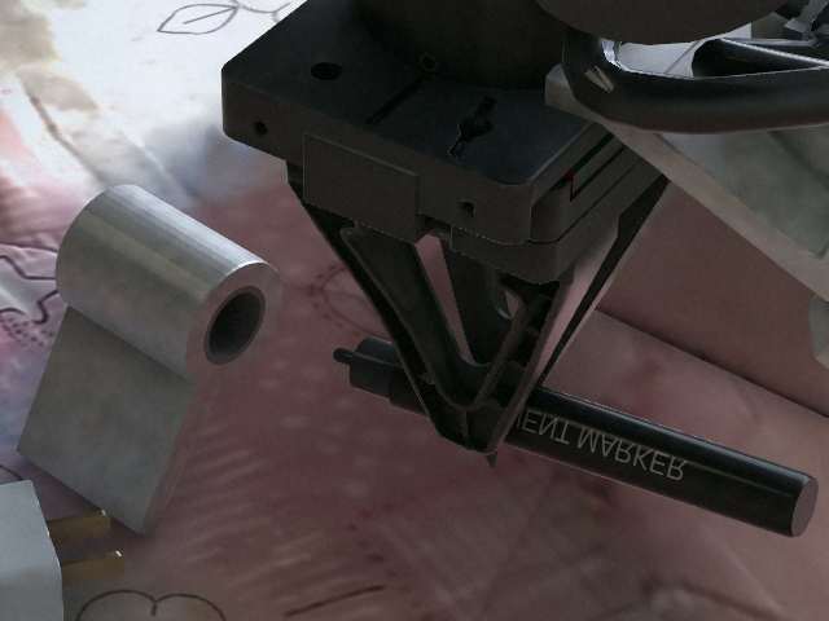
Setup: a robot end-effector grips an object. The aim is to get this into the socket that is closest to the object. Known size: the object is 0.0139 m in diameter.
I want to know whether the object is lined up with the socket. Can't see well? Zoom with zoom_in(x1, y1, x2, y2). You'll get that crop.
zoom_in(140, 160, 430, 450)
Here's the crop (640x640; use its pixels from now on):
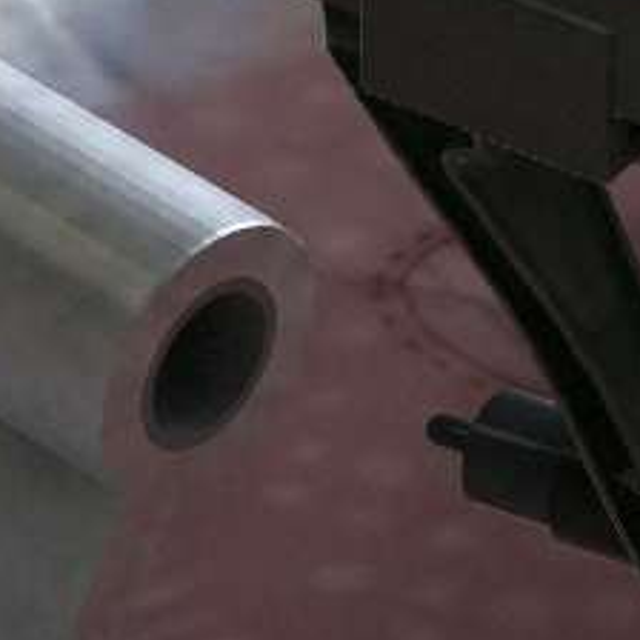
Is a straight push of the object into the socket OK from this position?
No. Swing the object's rear end 11.2° toward the bottom of the picture, pivoting on its leading end. Shift the object 5.9 mm toward the bottom of the picture and 1.8 mm toward the viewer. Then push it straight in.
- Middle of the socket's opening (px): [209, 364]
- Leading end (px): [427, 425]
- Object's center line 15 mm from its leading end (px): [558, 468]
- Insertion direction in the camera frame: [-0.76, -0.44, 0.49]
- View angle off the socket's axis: 57.7°
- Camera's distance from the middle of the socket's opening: 58.5 cm
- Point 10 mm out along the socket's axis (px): [283, 409]
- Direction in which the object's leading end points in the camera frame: [-0.85, -0.27, 0.45]
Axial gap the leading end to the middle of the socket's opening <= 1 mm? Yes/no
No
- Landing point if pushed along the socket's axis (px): [249, 318]
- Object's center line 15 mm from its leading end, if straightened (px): [543, 494]
